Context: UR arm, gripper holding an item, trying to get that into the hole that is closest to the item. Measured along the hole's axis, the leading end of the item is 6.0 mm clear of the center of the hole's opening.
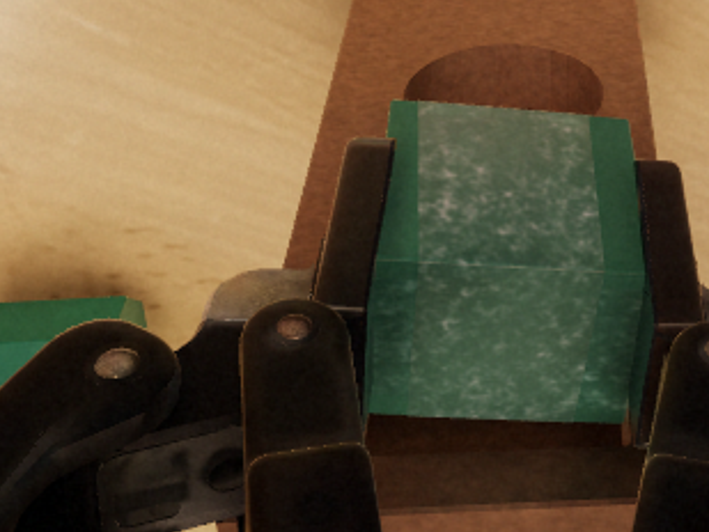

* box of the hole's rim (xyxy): [342, 257, 631, 457]
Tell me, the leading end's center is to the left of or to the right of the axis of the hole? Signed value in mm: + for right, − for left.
-0.1
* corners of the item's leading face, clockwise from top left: [376, 237], [604, 252], [624, 427], [354, 416]
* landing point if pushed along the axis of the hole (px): [492, 357]
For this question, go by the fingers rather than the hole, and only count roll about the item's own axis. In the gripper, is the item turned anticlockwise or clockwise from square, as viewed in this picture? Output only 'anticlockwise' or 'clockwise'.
anticlockwise
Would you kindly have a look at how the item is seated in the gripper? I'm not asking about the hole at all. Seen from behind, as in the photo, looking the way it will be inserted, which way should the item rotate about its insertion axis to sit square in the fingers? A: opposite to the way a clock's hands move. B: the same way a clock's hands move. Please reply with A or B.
B
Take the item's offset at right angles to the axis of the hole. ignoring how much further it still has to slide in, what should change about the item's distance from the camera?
make it farther
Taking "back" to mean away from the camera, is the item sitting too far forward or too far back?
too far forward
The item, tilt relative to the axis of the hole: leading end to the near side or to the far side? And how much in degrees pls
0°
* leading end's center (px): [492, 326]
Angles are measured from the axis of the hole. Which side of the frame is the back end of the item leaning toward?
Right
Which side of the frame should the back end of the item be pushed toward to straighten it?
Left
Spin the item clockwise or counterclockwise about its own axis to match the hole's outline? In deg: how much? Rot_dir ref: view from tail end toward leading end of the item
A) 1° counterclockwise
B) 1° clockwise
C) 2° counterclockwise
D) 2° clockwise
D
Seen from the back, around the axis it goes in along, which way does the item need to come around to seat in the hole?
Clockwise
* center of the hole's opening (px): [493, 347]
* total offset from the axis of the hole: 2.1 mm
